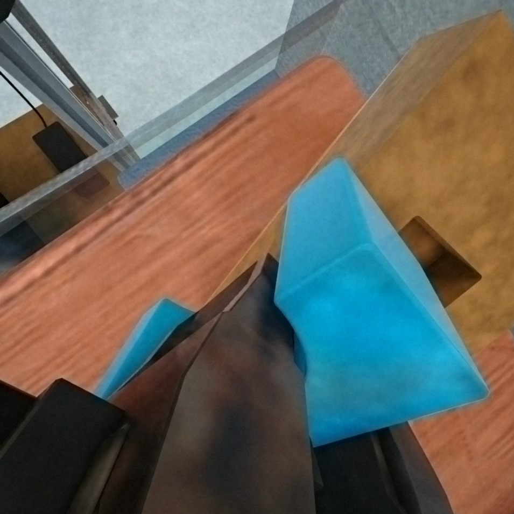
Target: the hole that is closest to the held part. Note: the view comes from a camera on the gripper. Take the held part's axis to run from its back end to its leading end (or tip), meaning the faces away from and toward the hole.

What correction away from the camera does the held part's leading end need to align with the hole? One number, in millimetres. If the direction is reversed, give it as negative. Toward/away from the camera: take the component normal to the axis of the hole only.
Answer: 28.3

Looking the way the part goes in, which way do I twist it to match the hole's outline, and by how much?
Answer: Counterclockwise, 10°

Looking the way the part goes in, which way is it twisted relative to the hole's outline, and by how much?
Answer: Clockwise, 10°

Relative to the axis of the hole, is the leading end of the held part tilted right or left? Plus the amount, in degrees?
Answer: 11° right

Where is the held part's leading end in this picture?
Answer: [265, 293]

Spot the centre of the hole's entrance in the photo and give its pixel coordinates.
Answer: [364, 325]

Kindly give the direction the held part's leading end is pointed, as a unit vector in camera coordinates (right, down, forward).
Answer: [0.09, -0.59, 0.80]

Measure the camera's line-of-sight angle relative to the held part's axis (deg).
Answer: 40

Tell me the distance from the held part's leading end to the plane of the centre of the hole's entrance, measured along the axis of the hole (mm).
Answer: 8.3

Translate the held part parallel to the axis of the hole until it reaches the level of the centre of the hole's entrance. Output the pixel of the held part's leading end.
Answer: [263, 275]
